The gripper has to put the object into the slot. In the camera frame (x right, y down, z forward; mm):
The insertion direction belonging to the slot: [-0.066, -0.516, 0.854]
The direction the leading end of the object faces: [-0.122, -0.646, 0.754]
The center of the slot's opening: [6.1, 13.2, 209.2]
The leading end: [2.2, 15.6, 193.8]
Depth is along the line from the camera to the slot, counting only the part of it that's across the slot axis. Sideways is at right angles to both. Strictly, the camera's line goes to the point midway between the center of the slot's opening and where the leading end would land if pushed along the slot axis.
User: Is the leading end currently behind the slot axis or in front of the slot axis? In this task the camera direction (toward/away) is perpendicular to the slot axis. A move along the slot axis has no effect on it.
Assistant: in front
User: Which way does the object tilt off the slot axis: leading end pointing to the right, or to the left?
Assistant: left
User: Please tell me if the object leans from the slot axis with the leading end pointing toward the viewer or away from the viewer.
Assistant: toward
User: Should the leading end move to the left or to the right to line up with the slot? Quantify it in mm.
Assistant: right, 4.0 mm
